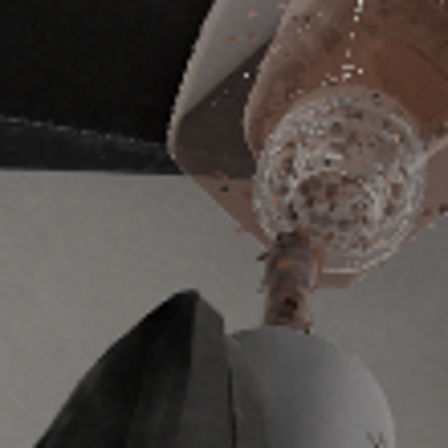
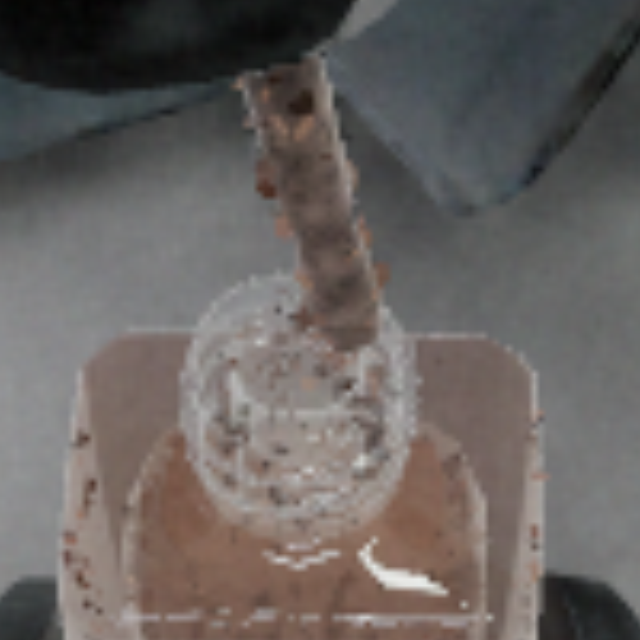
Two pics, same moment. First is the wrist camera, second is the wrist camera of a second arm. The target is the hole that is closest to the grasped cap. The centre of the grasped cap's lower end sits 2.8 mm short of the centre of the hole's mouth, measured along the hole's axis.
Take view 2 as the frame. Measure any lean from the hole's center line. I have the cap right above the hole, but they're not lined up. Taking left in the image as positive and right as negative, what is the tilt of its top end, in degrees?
10°

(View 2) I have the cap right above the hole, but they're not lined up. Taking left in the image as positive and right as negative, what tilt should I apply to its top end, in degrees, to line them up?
-10°

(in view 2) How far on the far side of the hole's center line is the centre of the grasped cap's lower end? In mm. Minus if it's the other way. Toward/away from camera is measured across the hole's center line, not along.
-0.6

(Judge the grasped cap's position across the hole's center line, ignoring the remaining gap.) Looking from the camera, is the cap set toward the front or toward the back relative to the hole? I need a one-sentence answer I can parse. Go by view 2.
It is set toward the front.

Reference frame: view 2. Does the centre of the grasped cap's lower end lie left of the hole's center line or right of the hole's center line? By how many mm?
2.3 mm right
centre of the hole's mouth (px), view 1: (331, 212)
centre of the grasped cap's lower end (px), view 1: (296, 247)
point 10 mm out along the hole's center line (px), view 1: (309, 292)
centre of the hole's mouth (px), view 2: (296, 354)
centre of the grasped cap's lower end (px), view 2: (345, 330)
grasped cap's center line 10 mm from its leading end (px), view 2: (307, 192)
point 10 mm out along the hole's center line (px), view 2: (294, 221)
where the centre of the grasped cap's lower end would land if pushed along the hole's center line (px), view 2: (344, 364)
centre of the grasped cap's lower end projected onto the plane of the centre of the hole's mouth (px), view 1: (303, 225)

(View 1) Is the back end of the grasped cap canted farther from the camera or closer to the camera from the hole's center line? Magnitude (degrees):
9° closer

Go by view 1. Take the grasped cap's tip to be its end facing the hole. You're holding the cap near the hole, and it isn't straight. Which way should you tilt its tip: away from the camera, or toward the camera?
toward
